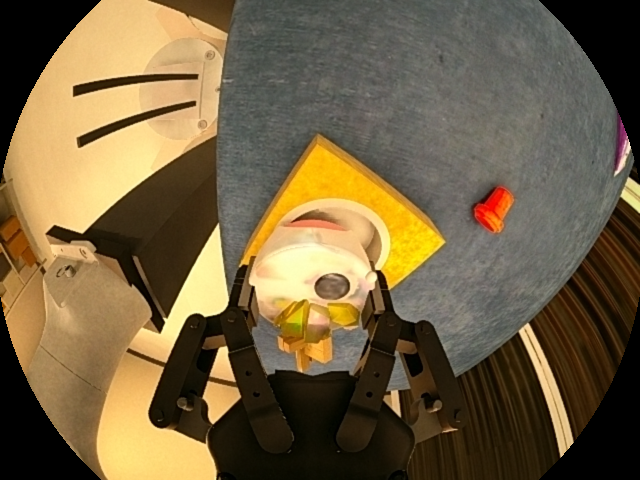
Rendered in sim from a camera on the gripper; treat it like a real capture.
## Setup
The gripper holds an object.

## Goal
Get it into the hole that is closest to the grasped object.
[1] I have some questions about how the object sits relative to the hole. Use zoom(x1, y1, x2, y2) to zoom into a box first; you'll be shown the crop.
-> zoom(220, 140, 440, 360)
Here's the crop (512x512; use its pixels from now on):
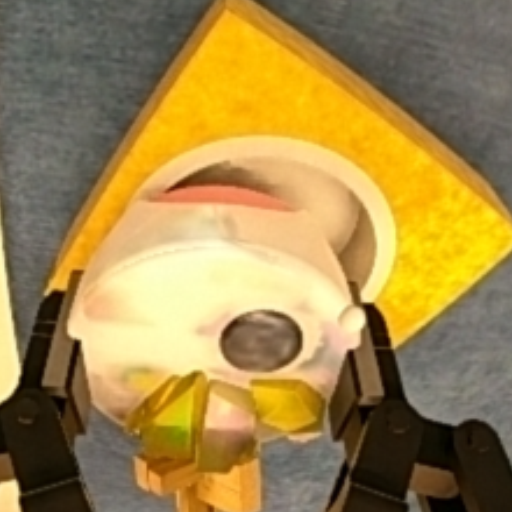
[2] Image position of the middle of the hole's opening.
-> (257, 262)
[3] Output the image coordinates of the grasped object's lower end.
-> (213, 290)
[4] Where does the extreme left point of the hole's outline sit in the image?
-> (137, 264)
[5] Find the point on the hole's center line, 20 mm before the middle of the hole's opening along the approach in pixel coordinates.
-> (260, 311)
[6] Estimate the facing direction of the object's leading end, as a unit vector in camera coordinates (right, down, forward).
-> [-0.03, -0.55, 0.83]
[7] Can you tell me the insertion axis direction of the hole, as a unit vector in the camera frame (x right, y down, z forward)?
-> [0.00, -0.61, 0.79]
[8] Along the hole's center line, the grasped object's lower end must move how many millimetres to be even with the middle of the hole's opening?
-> 12.7 mm
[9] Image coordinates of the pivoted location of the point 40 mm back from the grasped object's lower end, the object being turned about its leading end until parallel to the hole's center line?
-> (209, 413)
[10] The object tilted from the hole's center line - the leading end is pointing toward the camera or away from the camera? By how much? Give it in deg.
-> Away, 4°
